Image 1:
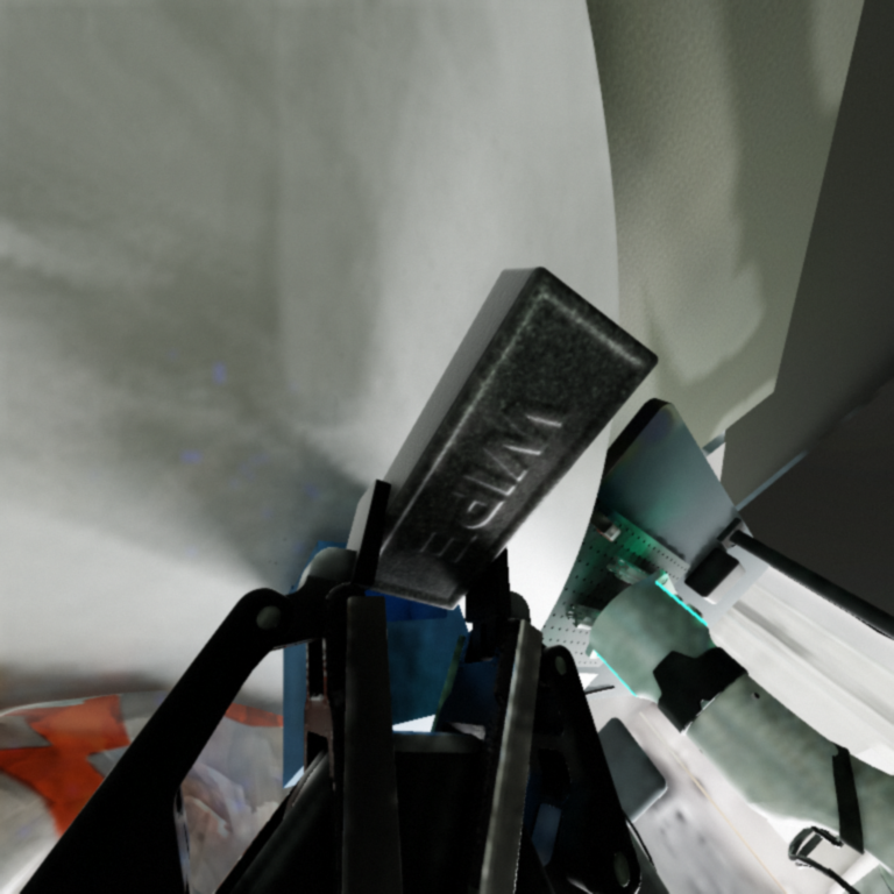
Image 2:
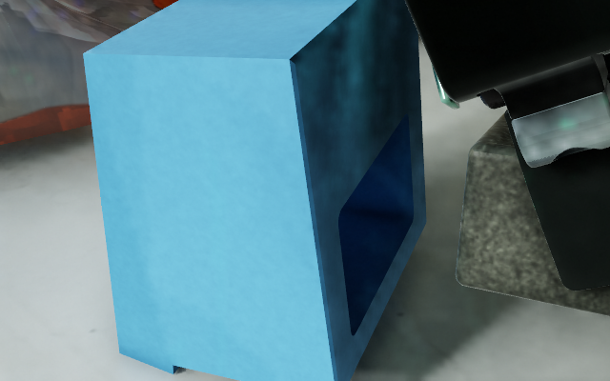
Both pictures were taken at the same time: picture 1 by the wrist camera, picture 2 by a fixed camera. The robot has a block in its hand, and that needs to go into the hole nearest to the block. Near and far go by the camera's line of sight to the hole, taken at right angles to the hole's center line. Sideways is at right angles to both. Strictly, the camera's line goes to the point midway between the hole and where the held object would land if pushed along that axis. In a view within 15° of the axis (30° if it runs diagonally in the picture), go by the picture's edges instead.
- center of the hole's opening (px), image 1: (397, 587)
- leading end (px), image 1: (401, 570)
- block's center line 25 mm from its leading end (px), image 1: (428, 531)
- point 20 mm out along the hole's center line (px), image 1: (415, 563)
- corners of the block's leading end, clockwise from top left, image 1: (353, 529), (443, 557), (453, 613), (344, 586)
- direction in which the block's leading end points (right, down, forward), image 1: [-0.50, 0.79, 0.35]
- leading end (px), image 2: (483, 185)
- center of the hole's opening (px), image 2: (382, 217)
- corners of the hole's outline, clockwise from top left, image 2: (408, 110), (414, 219), (351, 340), (337, 215)
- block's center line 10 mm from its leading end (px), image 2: (526, 192)
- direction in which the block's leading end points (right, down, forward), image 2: [-0.91, -0.16, 0.39]
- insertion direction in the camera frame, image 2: [-0.91, -0.10, 0.40]
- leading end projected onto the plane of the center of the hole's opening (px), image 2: (393, 177)
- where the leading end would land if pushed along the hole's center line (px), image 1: (381, 598)
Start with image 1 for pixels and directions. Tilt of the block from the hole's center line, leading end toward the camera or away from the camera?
toward
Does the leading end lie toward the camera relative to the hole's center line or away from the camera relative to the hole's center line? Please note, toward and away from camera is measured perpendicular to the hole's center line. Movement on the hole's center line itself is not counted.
toward
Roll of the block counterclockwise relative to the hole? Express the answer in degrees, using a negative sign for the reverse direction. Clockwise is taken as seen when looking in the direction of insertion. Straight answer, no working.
-14
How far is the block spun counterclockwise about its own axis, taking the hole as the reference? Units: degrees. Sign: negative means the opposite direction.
-14
